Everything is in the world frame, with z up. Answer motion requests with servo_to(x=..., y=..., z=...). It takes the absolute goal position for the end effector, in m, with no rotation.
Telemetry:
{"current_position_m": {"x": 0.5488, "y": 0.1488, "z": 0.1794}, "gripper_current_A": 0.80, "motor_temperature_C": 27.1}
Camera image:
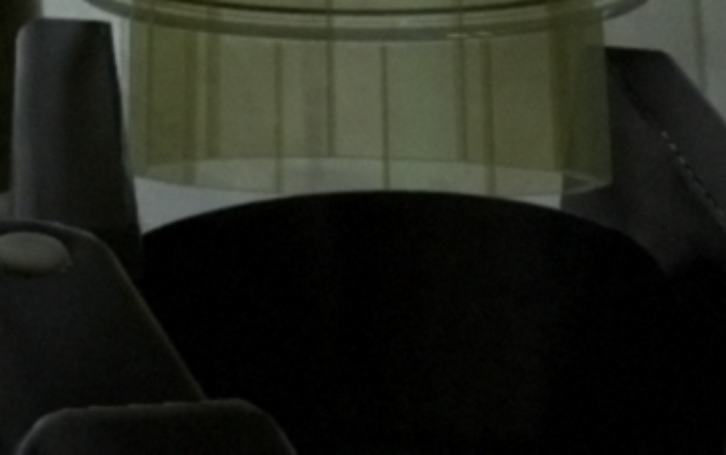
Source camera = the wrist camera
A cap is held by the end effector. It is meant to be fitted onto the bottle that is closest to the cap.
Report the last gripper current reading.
0.80 A
